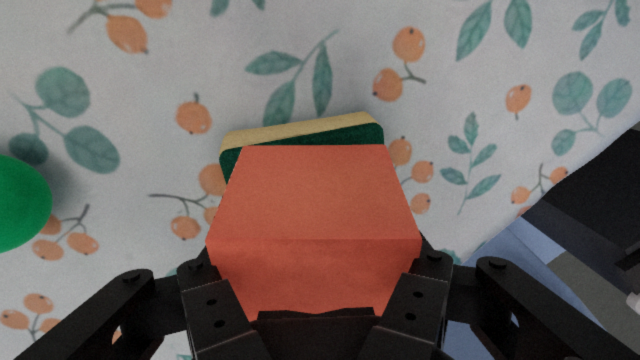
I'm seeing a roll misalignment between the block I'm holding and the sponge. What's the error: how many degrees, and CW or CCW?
8° CW

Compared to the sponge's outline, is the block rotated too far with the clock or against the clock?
with

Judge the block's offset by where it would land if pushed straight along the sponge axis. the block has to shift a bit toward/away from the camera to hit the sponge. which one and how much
away, 8.3 mm

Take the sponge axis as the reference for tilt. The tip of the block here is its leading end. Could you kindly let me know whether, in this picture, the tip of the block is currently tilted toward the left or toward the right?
The tip is tilted toward the right.

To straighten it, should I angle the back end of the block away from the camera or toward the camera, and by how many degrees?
Toward the camera, 7 degrees

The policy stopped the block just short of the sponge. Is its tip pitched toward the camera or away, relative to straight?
Its tip is pitched toward the camera.
